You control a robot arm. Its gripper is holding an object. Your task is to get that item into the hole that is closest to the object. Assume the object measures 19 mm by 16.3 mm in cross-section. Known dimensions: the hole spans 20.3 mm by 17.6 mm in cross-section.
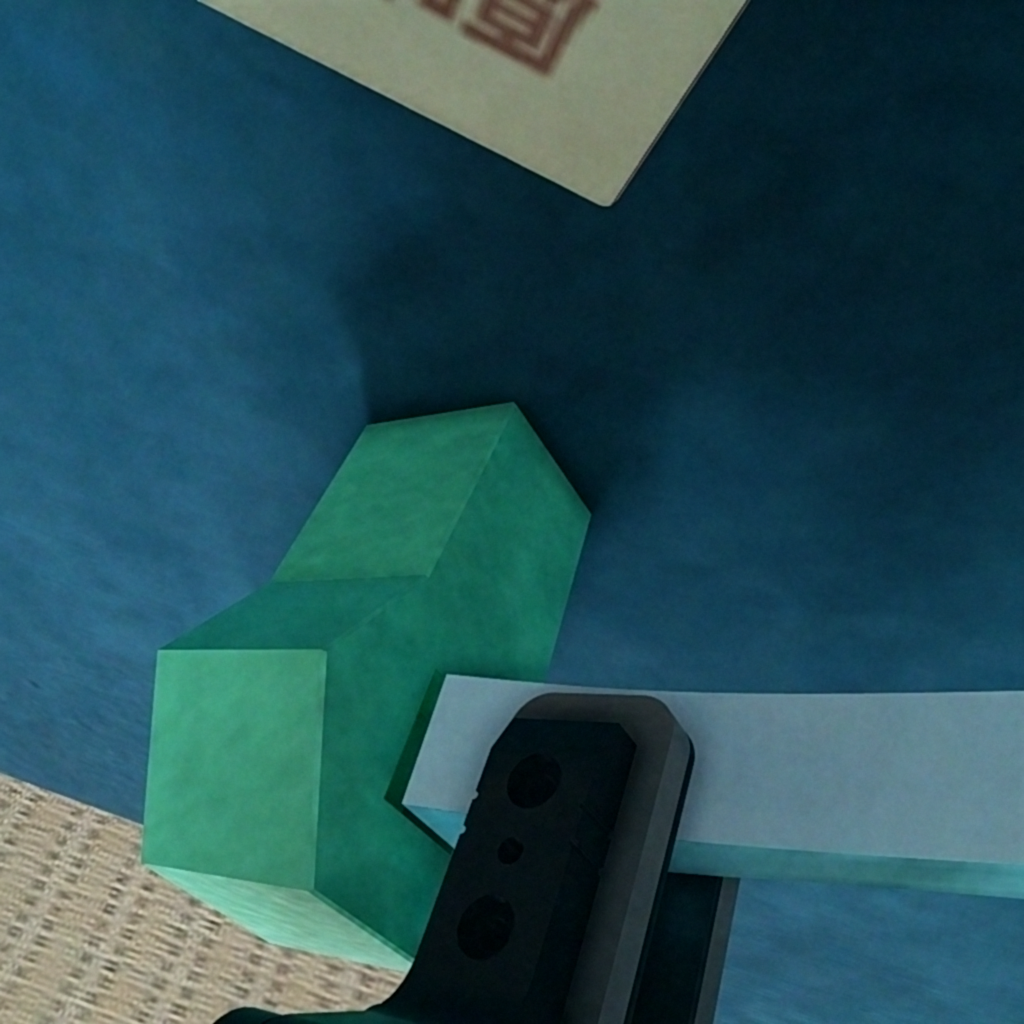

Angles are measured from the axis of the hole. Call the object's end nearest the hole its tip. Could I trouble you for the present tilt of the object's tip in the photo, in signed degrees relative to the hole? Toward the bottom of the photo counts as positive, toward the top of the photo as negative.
+2°
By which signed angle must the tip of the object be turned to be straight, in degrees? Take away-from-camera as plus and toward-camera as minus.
+2°
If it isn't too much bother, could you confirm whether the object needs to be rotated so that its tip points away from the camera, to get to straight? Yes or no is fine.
Yes
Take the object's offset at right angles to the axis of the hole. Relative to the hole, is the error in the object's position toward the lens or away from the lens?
Toward the lens
